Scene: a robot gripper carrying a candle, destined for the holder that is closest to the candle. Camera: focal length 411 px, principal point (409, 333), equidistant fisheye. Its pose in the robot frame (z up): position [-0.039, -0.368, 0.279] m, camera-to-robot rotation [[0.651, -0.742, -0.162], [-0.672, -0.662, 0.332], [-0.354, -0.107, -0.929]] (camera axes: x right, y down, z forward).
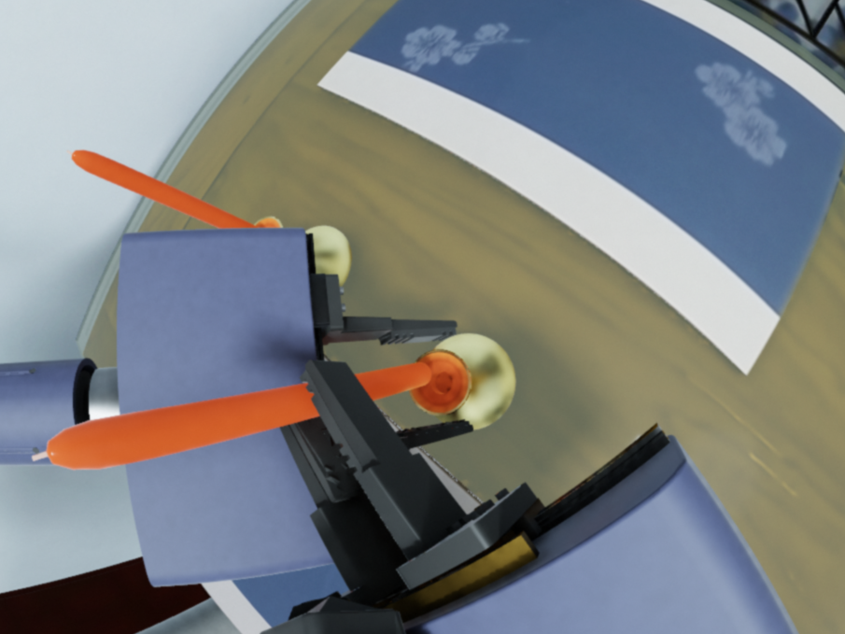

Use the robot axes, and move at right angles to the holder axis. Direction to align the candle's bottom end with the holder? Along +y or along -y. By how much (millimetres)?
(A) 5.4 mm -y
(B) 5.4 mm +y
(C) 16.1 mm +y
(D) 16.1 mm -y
A

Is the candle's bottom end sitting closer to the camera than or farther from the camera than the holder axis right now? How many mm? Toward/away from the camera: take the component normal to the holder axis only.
Farther, 3.4 mm

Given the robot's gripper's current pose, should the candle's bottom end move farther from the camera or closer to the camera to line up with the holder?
Closer

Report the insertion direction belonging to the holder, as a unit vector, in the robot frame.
[0.00, 0.00, -1.00]

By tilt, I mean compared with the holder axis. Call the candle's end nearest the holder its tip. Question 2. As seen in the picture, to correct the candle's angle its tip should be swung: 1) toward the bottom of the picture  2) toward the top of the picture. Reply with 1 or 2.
1

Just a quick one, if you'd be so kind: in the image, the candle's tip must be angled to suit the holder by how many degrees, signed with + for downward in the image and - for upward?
+7°

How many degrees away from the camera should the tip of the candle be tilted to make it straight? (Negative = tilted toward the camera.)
6°

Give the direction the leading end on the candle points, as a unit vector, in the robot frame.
[0.16, 0.01, -0.99]

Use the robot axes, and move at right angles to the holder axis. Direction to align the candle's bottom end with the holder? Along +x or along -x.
-x

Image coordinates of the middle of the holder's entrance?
(438, 382)

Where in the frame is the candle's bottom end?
(421, 373)

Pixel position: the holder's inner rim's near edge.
(467, 382)

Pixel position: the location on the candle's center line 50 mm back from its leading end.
(365, 387)

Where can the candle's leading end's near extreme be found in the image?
(432, 374)

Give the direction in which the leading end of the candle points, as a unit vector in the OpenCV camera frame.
[0.45, -0.02, 0.89]

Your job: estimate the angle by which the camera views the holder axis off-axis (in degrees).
17°

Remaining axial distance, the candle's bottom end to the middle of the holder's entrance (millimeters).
18.2 mm

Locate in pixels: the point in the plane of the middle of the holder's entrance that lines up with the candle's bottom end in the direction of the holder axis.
(432, 374)

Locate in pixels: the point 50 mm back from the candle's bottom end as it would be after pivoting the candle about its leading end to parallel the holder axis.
(377, 371)

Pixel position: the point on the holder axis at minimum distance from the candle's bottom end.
(427, 382)
